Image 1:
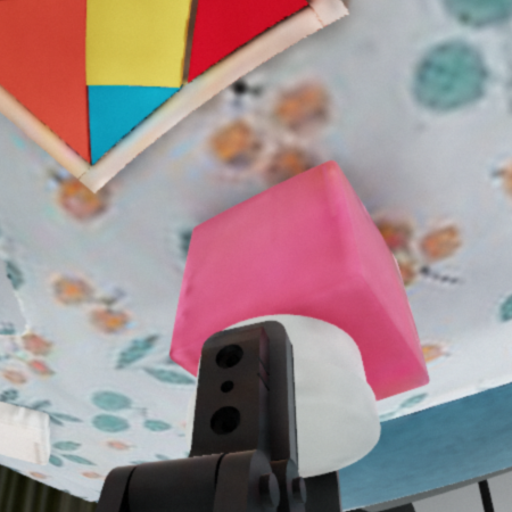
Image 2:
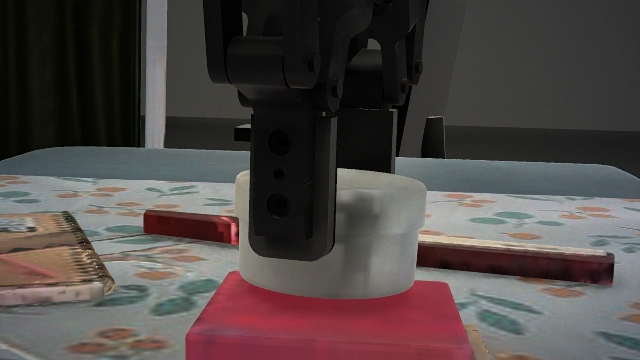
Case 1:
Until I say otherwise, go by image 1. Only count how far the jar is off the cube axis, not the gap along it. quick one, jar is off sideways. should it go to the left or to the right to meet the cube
to the right

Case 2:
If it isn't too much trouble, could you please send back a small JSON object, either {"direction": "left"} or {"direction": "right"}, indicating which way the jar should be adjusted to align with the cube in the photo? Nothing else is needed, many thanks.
{"direction": "right"}

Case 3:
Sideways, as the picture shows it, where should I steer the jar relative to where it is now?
Further right

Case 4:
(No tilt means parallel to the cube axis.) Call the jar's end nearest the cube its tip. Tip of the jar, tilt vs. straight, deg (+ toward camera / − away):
-2°

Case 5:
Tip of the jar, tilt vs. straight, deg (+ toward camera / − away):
-2°

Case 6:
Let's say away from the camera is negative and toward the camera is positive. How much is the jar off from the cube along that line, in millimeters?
+11.2 mm
